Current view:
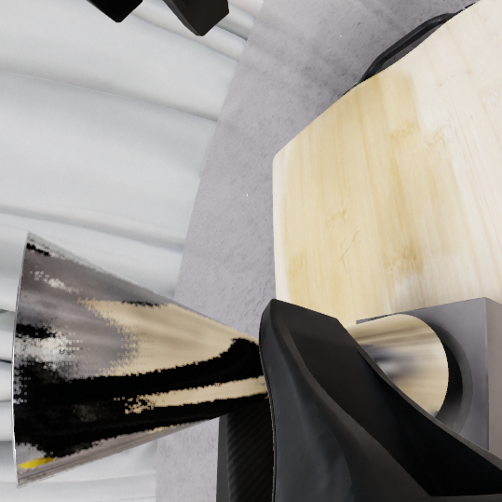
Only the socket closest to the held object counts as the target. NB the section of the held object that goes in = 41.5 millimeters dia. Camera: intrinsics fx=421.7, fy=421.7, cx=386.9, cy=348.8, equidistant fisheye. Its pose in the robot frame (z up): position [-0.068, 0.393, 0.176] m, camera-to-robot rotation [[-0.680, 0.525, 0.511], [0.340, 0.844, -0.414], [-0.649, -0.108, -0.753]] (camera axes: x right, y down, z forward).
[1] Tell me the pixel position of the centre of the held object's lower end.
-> (396, 375)
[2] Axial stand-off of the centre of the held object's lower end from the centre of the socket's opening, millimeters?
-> 13 mm
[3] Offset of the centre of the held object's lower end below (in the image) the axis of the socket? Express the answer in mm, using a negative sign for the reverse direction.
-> -5
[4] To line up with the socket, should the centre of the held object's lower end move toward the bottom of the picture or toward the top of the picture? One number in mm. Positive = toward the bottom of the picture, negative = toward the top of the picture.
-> 5
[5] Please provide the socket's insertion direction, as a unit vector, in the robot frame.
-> [0.00, 0.00, -1.00]
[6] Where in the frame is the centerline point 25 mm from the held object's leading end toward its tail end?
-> (344, 373)
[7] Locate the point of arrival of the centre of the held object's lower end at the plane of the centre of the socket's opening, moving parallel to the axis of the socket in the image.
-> (419, 377)
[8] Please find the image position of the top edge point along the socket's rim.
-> (416, 332)
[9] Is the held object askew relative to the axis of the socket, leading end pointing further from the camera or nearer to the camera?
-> Further
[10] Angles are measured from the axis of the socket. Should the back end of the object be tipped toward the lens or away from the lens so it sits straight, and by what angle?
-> Away from the lens, 2°
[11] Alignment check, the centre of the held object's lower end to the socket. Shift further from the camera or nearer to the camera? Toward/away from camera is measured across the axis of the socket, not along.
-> Further
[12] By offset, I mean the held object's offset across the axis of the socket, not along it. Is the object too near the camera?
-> Yes
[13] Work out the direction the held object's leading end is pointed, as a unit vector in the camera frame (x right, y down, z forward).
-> [0.63, 0.06, 0.77]
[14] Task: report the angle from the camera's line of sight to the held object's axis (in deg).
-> 38
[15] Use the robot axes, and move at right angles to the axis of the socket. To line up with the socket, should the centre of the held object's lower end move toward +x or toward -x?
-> +x
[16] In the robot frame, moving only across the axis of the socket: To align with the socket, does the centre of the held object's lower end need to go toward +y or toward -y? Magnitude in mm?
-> 2 mm +y
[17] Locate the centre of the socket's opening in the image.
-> (412, 389)
